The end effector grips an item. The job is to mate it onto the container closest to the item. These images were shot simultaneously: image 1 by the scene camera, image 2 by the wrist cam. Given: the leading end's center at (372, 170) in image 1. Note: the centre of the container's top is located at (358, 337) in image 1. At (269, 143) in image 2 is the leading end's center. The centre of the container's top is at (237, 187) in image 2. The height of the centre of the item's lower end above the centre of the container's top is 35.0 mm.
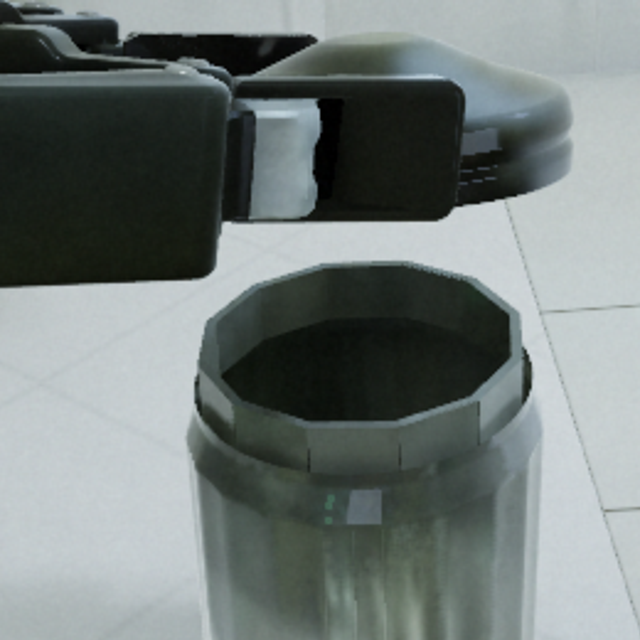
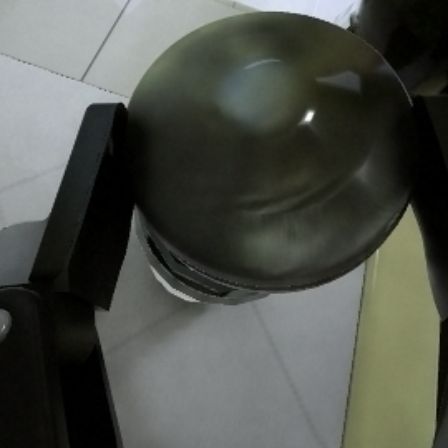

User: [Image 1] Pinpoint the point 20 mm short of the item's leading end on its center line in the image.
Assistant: (372, 55)

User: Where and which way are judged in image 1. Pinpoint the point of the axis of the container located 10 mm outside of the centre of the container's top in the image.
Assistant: (357, 291)

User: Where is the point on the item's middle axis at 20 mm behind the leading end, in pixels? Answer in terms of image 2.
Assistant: (267, 100)

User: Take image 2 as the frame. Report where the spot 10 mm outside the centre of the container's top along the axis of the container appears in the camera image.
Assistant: (243, 179)

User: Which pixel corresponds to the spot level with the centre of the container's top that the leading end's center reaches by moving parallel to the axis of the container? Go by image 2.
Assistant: (245, 179)

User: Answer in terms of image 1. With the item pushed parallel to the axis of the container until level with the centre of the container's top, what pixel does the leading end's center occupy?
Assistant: (376, 340)

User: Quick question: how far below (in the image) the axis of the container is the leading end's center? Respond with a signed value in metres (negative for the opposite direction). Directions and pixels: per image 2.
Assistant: -0.0026

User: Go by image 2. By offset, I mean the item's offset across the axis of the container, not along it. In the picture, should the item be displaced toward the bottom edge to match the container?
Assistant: Yes

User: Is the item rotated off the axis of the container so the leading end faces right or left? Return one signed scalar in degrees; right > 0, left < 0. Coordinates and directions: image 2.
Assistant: 14

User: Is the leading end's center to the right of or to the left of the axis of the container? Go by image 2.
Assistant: right

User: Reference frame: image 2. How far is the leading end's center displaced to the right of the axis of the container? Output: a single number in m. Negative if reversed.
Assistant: 0.0024

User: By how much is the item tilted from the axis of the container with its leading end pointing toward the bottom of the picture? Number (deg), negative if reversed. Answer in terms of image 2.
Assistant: 6

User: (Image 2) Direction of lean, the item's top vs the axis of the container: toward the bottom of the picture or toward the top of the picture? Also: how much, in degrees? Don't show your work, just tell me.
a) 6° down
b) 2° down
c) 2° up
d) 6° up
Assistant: d

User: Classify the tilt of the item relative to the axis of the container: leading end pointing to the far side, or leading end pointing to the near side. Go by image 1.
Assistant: near side

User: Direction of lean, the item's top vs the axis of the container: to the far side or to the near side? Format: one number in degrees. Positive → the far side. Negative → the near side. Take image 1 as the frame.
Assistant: 15
